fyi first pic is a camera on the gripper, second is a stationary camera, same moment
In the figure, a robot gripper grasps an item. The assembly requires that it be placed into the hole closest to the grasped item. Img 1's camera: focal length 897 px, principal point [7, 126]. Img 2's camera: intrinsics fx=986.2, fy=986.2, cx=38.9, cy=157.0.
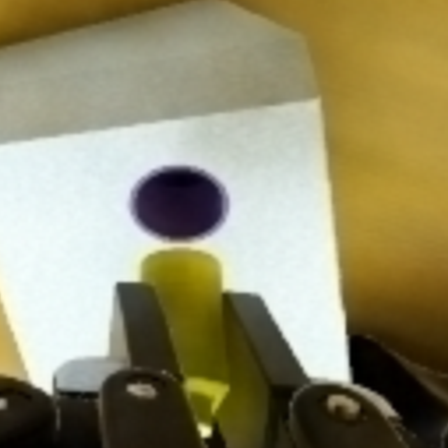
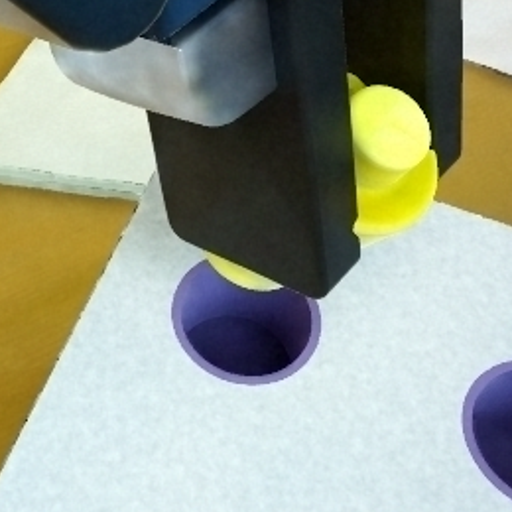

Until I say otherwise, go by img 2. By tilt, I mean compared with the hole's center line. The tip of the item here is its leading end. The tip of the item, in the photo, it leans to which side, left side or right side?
left
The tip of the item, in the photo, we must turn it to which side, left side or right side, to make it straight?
right
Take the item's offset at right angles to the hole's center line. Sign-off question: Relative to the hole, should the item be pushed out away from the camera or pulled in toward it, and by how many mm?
In toward the camera, 0.7 mm
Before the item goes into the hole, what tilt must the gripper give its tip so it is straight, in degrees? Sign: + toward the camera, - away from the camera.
+5°
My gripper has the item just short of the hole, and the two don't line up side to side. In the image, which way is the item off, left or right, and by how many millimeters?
Left, 1.6 mm
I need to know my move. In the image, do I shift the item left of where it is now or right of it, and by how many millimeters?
Right of it, 1.6 mm
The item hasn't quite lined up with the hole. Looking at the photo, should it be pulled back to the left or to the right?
It should be pulled back to the right.
